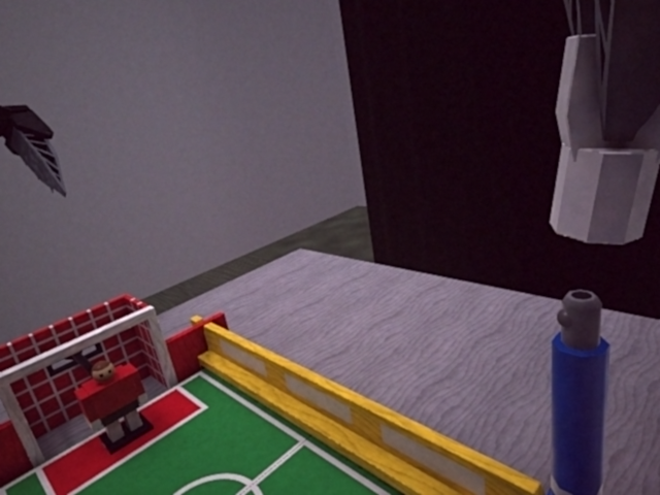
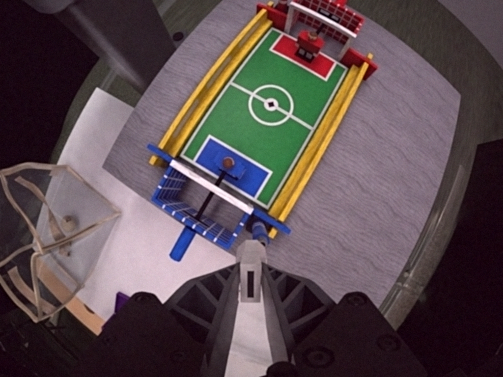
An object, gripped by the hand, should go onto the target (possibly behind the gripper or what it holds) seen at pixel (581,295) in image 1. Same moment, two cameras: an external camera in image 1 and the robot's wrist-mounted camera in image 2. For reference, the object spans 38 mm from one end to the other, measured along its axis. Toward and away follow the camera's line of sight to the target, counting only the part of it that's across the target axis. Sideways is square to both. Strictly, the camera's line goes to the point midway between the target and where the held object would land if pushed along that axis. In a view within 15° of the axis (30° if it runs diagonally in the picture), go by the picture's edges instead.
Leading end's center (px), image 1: (593, 230)
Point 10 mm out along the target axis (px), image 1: (582, 257)
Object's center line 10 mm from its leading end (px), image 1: (602, 184)
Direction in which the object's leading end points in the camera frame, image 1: [0.03, 0.93, 0.37]
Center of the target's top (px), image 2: (262, 245)
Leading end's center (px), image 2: (251, 252)
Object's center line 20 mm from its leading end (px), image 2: (251, 267)
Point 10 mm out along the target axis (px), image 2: (263, 248)
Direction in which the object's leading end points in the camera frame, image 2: [0.01, -0.11, 0.99]
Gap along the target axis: 19.1 mm
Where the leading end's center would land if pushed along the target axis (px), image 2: (251, 245)
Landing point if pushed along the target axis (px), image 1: (590, 309)
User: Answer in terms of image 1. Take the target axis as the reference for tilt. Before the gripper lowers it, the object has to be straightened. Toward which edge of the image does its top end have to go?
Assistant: Left
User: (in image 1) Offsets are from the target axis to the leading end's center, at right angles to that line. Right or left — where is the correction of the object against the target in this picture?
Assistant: Left
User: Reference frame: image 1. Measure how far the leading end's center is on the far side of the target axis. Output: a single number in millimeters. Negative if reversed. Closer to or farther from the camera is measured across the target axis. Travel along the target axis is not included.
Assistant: -7.1
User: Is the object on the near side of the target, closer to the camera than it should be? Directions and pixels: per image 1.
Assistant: Yes
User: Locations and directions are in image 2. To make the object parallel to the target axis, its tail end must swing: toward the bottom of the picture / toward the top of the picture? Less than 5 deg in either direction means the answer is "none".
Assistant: Up
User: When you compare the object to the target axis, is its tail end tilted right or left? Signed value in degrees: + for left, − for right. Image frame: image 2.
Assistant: +1
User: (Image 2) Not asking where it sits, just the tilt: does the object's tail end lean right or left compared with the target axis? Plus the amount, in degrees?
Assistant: 1 deg left
